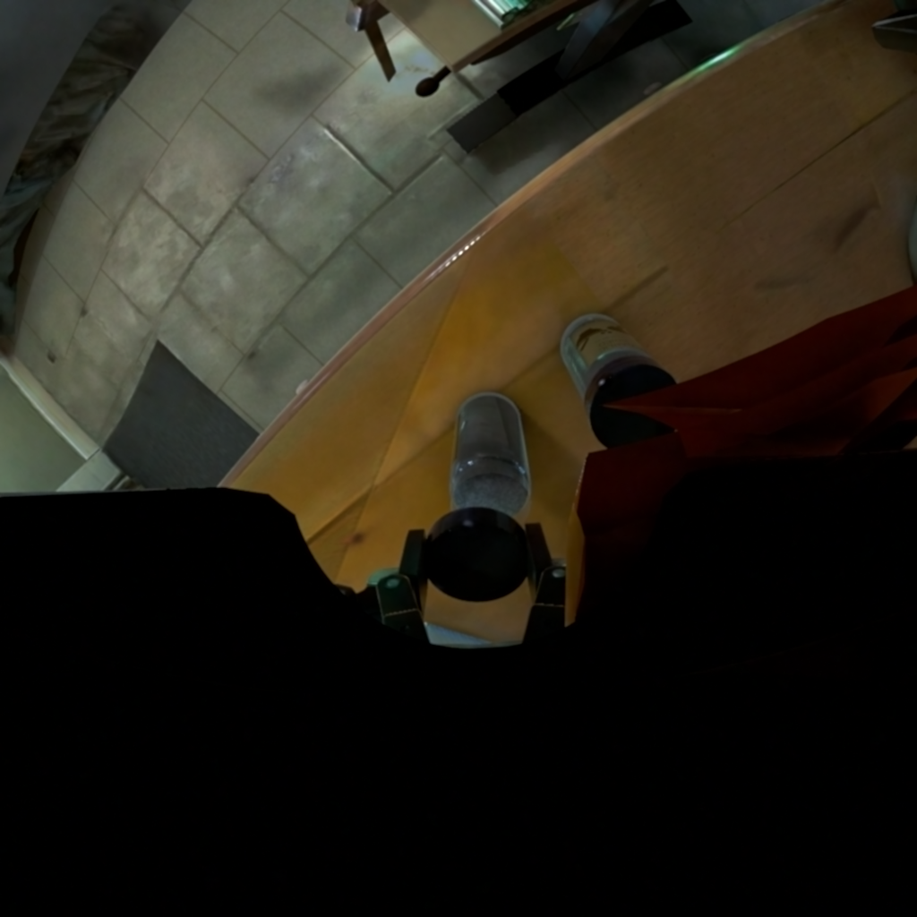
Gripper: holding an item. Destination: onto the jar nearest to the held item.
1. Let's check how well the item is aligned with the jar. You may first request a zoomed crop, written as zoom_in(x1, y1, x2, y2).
zoom_in(390, 370, 600, 580)
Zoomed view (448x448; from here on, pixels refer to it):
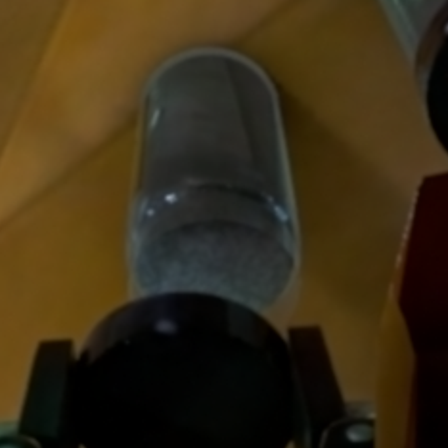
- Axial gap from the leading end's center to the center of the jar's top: 38 mm
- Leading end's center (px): (185, 377)
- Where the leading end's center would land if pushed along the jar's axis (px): (186, 266)

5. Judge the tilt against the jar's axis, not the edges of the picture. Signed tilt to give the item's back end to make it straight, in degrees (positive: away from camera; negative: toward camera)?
+3°
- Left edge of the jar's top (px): (135, 268)

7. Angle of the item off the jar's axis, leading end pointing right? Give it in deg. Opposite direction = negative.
1

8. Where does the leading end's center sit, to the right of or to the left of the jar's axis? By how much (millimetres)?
Left, 6 mm

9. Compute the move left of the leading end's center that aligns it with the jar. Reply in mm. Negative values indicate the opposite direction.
-6
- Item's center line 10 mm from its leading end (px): (184, 410)
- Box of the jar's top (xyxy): [136, 204, 290, 326]

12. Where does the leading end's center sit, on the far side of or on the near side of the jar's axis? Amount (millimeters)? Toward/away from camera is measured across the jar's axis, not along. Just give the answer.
Near side, 1 mm
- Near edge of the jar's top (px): (213, 202)
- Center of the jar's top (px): (213, 268)
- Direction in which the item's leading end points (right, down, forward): [0.05, -0.50, 0.87]
